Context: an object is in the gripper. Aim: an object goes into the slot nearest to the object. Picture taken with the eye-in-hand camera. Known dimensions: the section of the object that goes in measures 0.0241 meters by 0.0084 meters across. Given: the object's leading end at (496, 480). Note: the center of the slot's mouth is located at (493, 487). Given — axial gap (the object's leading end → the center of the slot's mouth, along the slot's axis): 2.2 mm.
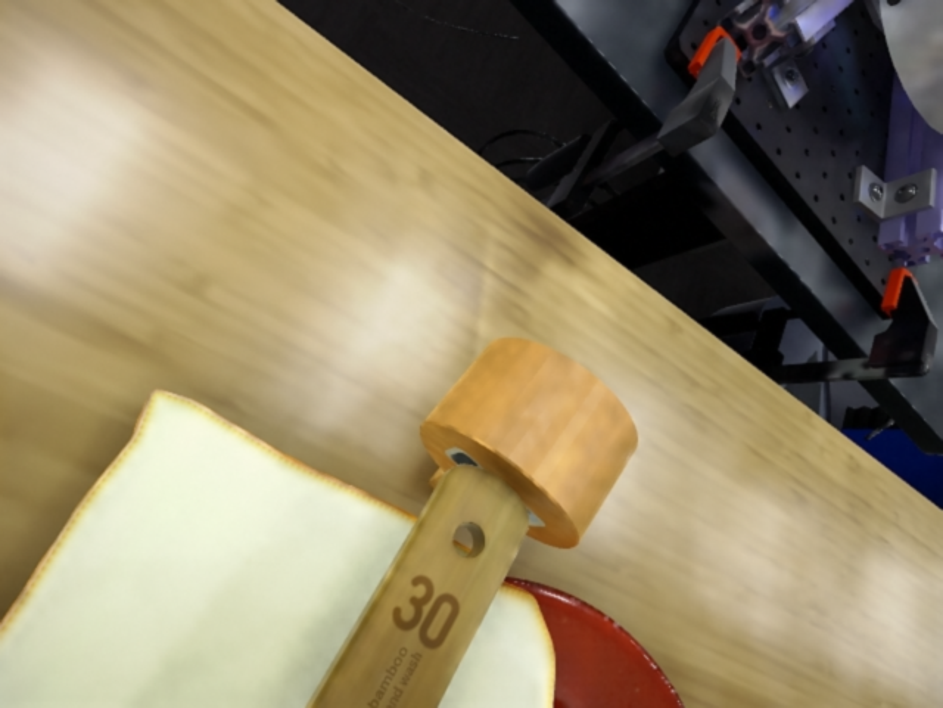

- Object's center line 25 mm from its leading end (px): (444, 570)
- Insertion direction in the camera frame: [0.59, -0.70, 0.41]
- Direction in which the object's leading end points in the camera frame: [0.50, -0.72, 0.48]
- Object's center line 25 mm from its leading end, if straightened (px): (435, 564)
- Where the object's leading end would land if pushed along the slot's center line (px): (501, 473)
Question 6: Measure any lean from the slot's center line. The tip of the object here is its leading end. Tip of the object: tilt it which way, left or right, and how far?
6° to the right
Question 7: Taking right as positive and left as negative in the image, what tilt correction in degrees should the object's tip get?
6°
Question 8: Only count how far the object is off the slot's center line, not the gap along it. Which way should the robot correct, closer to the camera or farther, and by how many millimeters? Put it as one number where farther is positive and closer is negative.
+16.1 mm
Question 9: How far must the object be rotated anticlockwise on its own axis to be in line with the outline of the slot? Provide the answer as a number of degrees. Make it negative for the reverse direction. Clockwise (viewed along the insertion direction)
-4
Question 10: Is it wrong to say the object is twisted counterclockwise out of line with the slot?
No
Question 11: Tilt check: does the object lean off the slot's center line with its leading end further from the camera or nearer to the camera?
Further
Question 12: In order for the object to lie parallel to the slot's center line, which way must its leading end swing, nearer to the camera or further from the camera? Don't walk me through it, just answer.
Nearer
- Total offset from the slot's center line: 16.1 mm
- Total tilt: 7 deg
